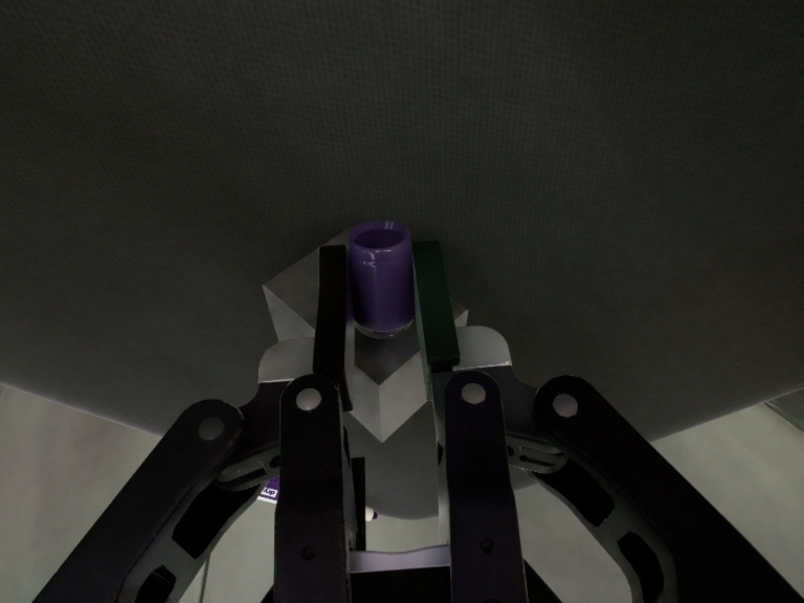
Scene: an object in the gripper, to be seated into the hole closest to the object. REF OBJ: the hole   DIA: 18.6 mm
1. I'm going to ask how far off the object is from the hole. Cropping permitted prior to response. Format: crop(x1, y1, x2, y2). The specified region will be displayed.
crop(250, 200, 500, 450)
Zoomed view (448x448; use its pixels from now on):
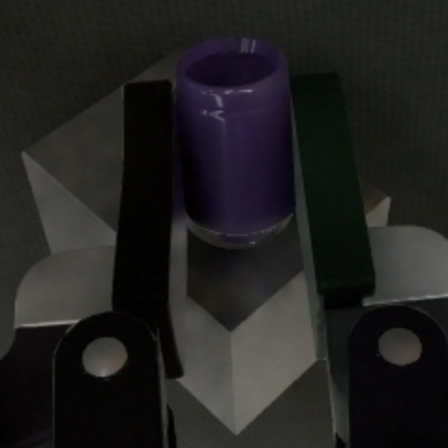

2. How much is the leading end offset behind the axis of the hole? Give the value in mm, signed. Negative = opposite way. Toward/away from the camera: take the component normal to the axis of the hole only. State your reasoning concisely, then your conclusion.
Leading end at (242, 226), hole at (237, 202)
Gap along the axis ≈ 3.5 mm
Pushed straight in, it lands at (243, 239)
Its miss has a component of 36.6 px toward the viewer
Scale that way ≈ 4.9 px/mm
Offset = 36.6 / 4.9 = 7.5 mm
Answer: -7.5

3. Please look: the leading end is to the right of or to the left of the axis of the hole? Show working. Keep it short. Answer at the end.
Leading end at (242, 226), hole at (237, 202)
Gap along the axis ≈ 3.5 mm
Pushed straight in, it lands at (243, 239)
Its miss has a component of 4.6 px to the right
Scale that way ≈ 6.14 px/mm
Offset = 4.6 / 6.14 = 0.7 mm
Answer: right

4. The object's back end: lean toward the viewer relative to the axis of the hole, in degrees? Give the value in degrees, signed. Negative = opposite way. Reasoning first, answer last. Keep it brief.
Leading end at (242, 226)
20 mm back along its center line: (234, 119)
If it were straight, that would be at (239, 142)
The difference has a component of 25.7 px away from the viewer
At about 5.15 px/mm, that's 25.7 / 5.15 = 5.0 mm
Its back end leans asin(5.0 / 20) = 14° that way, so its leading end points toward the viewer
Answer: -14

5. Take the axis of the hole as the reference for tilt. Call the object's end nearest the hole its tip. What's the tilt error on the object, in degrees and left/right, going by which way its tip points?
2° right

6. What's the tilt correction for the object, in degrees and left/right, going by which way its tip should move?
2° left
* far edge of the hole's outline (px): (235, 160)
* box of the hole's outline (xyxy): [180, 160, 293, 248]
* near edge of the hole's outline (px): (238, 248)
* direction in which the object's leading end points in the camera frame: [0.04, 0.80, 0.59]
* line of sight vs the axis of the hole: 38 degrees
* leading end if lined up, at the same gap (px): (236, 189)
